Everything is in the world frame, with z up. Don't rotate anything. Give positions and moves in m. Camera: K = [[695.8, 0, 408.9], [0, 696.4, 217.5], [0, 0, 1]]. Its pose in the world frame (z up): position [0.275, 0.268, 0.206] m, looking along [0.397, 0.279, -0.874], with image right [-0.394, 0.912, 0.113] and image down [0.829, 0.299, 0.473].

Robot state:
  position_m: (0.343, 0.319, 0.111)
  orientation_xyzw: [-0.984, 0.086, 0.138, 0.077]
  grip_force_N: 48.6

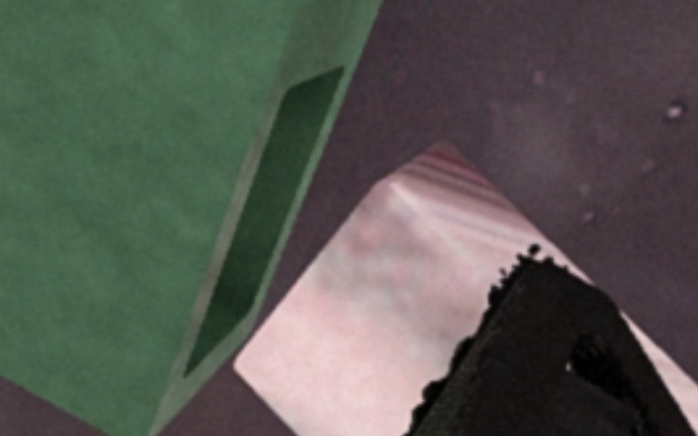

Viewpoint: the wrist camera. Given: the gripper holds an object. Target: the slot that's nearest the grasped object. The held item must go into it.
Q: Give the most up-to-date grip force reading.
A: 48.6 N
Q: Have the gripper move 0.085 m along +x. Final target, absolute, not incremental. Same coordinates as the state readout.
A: (0.428, 0.319, 0.111)
